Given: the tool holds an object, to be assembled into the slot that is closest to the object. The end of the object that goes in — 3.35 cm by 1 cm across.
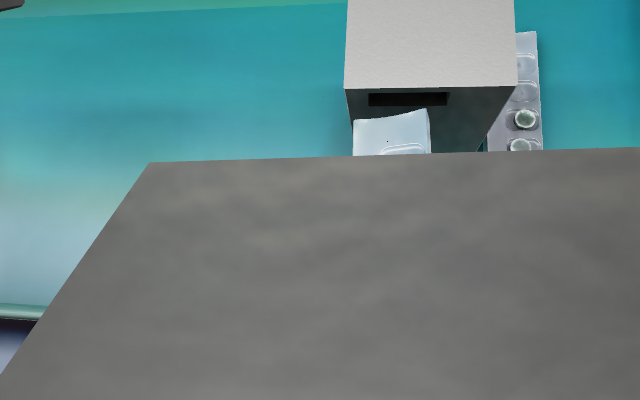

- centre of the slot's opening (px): (407, 99)
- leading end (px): (390, 119)
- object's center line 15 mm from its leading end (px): (391, 148)
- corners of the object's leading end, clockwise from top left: (353, 119), (426, 107), (429, 119), (358, 130)
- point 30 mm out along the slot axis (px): (406, 160)
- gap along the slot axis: 11.1 mm
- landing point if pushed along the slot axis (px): (391, 97)
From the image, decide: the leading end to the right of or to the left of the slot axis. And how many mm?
left, 7.6 mm
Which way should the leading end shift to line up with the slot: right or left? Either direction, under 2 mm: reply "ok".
right
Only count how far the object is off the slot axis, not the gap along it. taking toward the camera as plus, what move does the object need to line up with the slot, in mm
-2.7 mm
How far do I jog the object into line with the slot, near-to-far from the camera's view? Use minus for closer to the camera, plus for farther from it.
+2.7 mm
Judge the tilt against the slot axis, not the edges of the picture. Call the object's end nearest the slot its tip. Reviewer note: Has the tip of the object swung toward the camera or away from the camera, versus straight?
The tip has swung 8° away from the camera.
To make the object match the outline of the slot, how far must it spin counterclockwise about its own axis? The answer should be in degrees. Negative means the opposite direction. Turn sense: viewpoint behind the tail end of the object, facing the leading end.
-13
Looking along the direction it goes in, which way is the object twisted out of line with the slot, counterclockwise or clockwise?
It's twisted 13° counterclockwise out of line.
